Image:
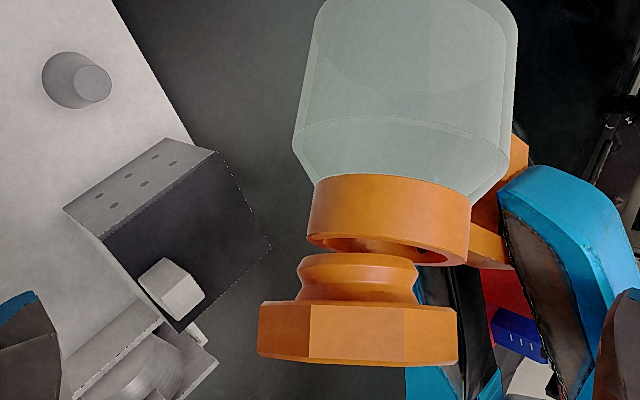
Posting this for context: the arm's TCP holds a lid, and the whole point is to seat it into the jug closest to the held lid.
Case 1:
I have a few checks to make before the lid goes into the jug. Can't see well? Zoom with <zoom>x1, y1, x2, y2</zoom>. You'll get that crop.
<zoom>210, 90, 520, 400</zoom>
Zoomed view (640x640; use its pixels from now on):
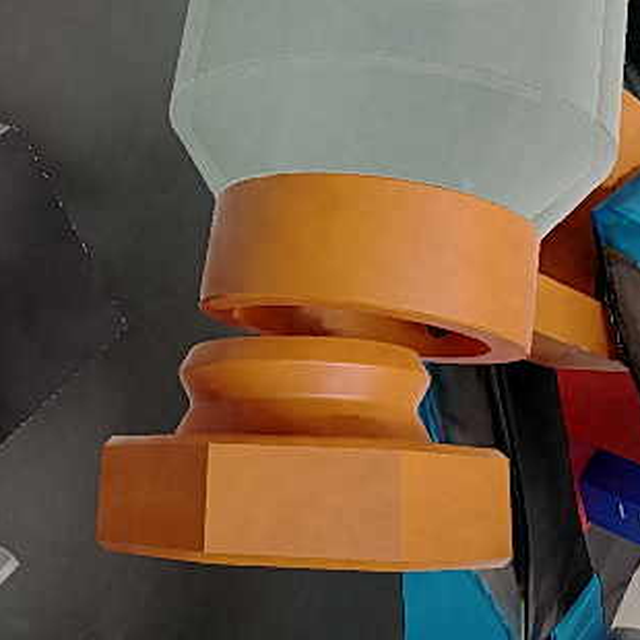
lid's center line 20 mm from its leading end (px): [300, 526]
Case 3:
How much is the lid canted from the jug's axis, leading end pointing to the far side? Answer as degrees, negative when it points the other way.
1
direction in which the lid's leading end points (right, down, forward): [0.04, -0.96, 0.27]
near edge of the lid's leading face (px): [302, 334]
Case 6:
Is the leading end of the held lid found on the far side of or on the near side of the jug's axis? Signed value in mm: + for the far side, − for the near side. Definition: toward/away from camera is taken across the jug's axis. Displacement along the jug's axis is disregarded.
-1
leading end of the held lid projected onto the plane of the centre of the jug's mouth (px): [307, 324]
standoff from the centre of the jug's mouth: 4 mm
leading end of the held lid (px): [303, 353]
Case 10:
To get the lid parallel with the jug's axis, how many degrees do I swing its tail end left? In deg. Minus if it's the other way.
7
